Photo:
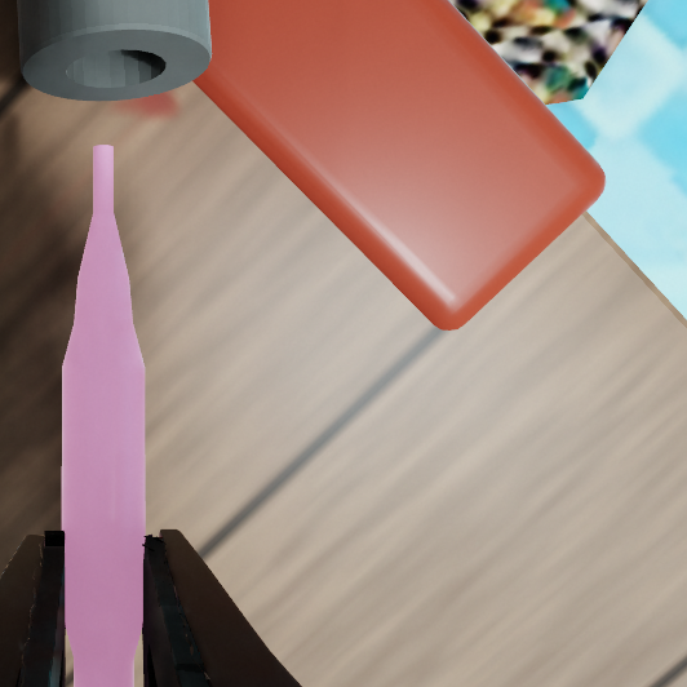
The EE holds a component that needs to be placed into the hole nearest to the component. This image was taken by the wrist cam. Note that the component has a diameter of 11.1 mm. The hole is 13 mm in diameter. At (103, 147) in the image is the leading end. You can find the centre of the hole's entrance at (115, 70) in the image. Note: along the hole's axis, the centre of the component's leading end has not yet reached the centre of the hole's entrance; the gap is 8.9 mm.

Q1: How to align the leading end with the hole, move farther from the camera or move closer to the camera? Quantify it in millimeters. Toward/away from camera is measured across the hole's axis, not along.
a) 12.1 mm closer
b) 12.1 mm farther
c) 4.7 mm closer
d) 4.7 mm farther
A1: c
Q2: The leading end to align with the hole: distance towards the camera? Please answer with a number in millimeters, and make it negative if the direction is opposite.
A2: 4.7
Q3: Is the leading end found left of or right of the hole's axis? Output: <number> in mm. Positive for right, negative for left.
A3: -2.3
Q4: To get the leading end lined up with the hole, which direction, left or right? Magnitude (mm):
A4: right, 2.3 mm
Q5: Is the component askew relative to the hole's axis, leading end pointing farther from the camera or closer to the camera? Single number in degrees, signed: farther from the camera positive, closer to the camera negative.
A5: -0.8
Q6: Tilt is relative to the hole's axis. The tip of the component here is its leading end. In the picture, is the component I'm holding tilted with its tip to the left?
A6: No
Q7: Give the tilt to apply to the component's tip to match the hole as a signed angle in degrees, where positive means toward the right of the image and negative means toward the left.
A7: -3.2°
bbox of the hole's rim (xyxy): [66, 49, 165, 87]
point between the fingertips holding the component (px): (103, 570)
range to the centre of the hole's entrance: 9.5 cm
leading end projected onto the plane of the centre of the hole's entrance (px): (99, 84)
